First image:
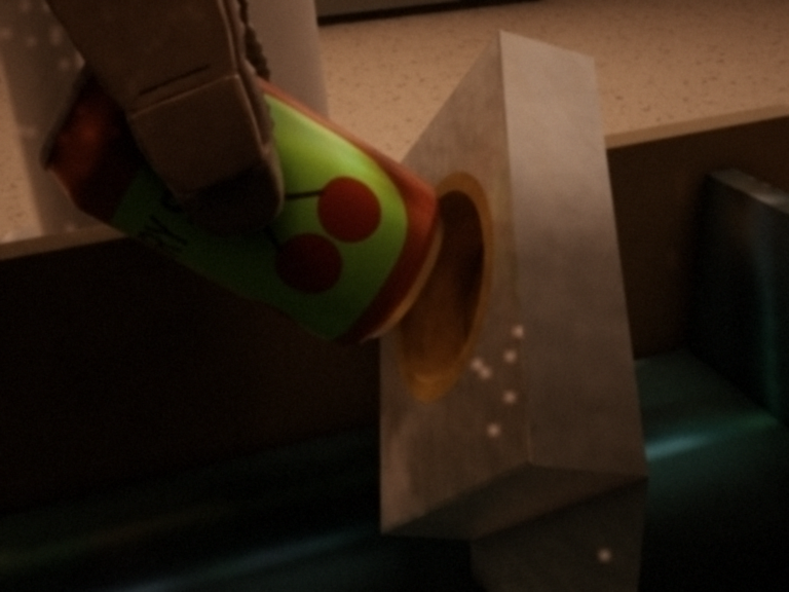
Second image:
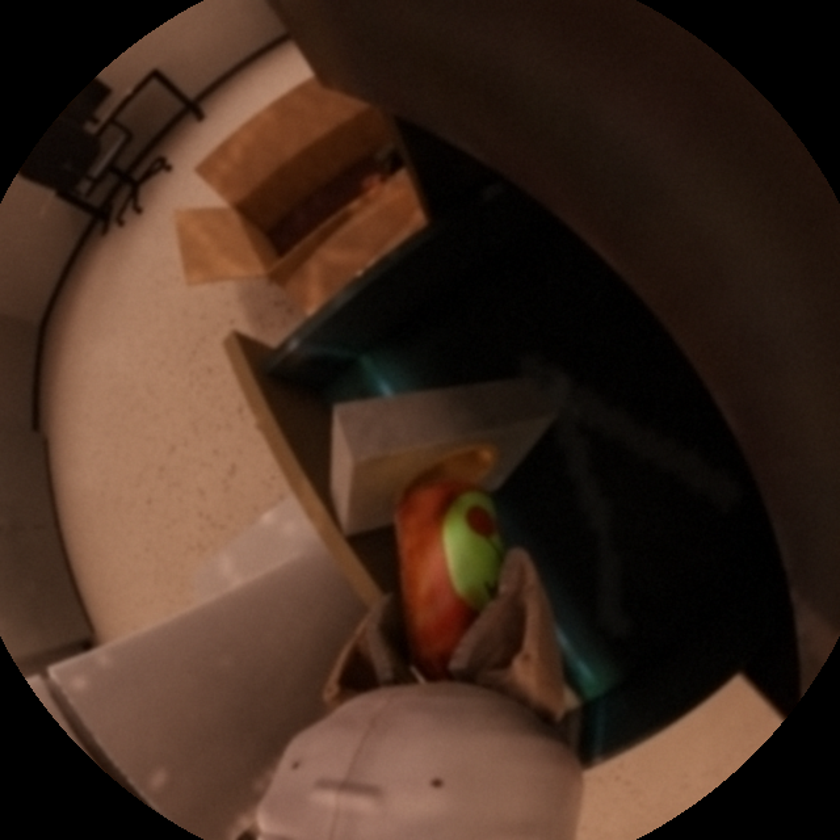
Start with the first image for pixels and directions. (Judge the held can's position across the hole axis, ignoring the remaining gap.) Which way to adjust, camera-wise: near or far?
Near.
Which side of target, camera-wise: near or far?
Far.
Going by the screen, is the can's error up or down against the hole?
The error is up on the screen.
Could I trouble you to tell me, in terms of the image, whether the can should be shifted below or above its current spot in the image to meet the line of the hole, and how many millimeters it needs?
Below, 1.2 mm
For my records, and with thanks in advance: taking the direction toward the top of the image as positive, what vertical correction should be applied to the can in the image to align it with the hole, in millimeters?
-1.2 mm
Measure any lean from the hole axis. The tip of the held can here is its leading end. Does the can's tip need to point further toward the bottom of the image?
No
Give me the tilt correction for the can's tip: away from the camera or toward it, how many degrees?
Away from the camera, 3°
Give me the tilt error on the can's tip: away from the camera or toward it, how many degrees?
Toward the camera, 3°
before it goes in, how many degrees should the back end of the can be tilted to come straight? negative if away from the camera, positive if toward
+3°
